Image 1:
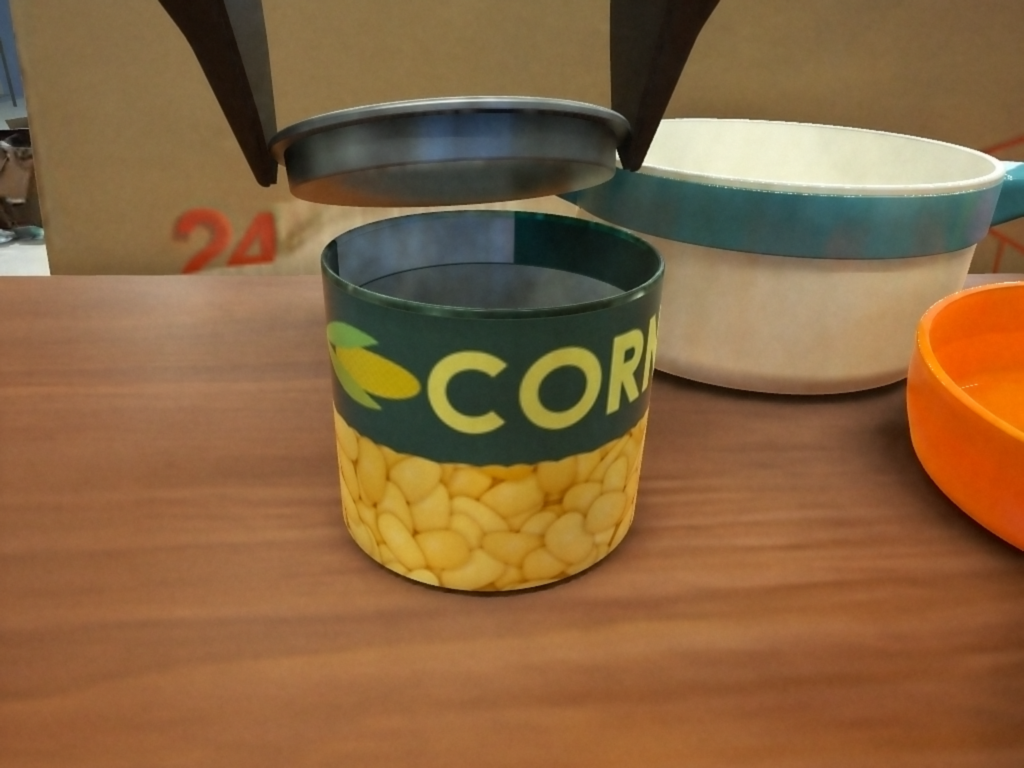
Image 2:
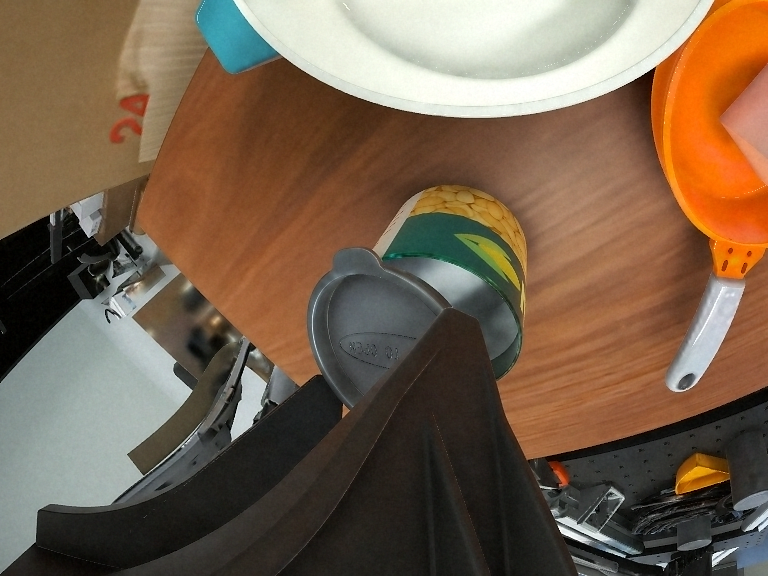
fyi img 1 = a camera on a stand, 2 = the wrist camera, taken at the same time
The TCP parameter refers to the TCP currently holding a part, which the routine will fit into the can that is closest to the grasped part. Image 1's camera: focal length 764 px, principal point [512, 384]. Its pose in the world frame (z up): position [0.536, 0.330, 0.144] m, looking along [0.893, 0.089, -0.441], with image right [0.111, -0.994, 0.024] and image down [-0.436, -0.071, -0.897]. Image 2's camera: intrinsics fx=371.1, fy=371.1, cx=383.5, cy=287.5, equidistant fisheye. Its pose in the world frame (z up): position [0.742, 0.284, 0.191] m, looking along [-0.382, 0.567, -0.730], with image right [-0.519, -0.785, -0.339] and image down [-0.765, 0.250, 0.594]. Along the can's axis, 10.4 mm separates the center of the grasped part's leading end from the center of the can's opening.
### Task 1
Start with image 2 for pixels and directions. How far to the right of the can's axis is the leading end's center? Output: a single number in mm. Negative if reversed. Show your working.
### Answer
Leading end at [395, 350], can at [429, 333]
Gap along the axis ≈ 10.4 mm
Pushed straight in, it lands at [404, 329]
Its miss has a component of 24.3 px to the left
Scale that way ≈ 2.88 px/mm
Offset = 24.3 / 2.88 = 8.4 mm
So: -8.4

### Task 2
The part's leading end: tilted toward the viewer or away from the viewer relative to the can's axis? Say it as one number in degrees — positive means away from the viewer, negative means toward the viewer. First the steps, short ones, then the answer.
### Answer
Leading end at [395, 350]
10 mm back along its center line: [377, 365]
If it were straight, that would be at [384, 373]
The difference has a component of 2.4 px toward the viewer
At about 1.85 px/mm, that's 2.4 / 1.85 = 1.3 mm
Its tail end leans asin(1.3 / 10) = 7° that way, so its leading end points away from the viewer
So: 7

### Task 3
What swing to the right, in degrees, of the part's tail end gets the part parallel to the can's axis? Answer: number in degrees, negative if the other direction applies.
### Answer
18

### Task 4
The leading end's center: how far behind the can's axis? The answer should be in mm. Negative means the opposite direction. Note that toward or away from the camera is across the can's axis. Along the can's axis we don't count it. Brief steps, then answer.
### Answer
Image 2: leading end at [395, 350], can at [429, 333]
Image 1: leading end at [455, 188], can at [493, 250]
Let g be the gap along the axis, d the offset away from image 2's camera, and s the offset to the right in image 2
s ≈ -8.4 mm
In image 2 it looks 9.2 mm out along the axis: 0.73 g + 0.69 d + 0.03 s = 9.2
In image 1 it looks 11.4 mm out along the axis: 0.96 g - 0.17 d - 0.22 s = 11.4
Solving: g = 10.4 mm, d = 2.7 mm
So: 2.7
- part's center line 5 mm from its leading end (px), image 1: [453, 160]
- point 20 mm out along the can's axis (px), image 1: [495, 139]
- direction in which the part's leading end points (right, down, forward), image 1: [0.07, 0.99, 0.13]
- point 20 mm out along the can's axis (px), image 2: [412, 377]
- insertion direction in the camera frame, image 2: [0.34, -0.59, 0.73]
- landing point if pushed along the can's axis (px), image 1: [456, 242]

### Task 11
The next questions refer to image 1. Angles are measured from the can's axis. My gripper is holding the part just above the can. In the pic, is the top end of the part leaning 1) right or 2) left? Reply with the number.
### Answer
2

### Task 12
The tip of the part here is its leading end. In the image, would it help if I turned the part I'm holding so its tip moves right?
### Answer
No
